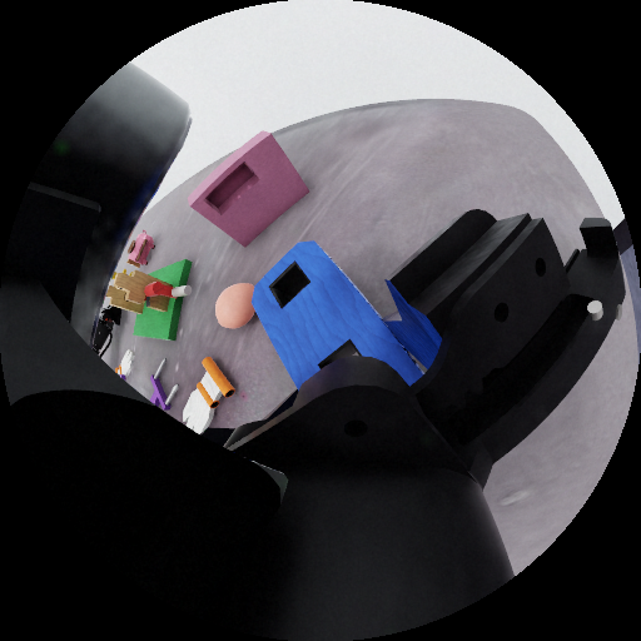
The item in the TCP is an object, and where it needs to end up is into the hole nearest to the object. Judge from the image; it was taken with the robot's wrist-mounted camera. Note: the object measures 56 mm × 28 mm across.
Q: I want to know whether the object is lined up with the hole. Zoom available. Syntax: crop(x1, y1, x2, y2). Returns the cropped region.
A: crop(130, 120, 420, 410)
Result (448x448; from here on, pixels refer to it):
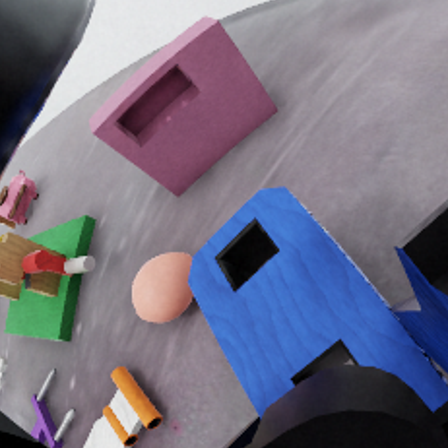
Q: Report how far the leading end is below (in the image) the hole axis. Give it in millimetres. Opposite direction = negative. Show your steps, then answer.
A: Leading end at [243, 235], hole at [157, 106]
Gap along the axis ≈ 135.9 mm
Pushed straight in, it lands at [159, 117]
Its miss has a component of 11.3 px toward the bottom of the picture
Scale that way ≈ 1.21 px/mm
Offset = 11.3 / 1.21 = 9.3 mm
Final answer: 9.3
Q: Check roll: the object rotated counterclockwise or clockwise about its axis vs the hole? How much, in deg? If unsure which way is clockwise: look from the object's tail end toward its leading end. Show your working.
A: Across its leading end, its midline runs from [210, 267] to [279, 201]
Matched to the hole, that would run from [208, 266] to [281, 203]
So it's rolled about 5° counterclockwise
Final answer: 5 deg counterclockwise
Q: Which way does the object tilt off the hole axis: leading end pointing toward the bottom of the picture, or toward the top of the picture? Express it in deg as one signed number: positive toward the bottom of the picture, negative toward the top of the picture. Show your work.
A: Leading end at [243, 235]
50 mm back along its center line: [304, 323]
If it were straight, that would be at [306, 321]
The difference has a component of 0.0 px toward the top of the picture
At about 1.19 px/mm, that's 0.0 / 1.19 = 0.0 mm
Its tail end leans asin(0.0 / 50) = 0° that way
Final answer: 0
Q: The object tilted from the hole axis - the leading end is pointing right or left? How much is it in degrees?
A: 1 deg right
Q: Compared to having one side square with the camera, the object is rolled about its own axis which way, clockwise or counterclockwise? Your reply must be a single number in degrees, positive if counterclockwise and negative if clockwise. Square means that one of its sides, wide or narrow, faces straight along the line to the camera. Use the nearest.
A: 15
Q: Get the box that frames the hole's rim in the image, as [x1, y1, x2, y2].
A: [112, 63, 201, 147]
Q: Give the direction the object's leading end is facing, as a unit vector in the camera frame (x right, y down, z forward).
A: [-0.52, -0.75, 0.40]
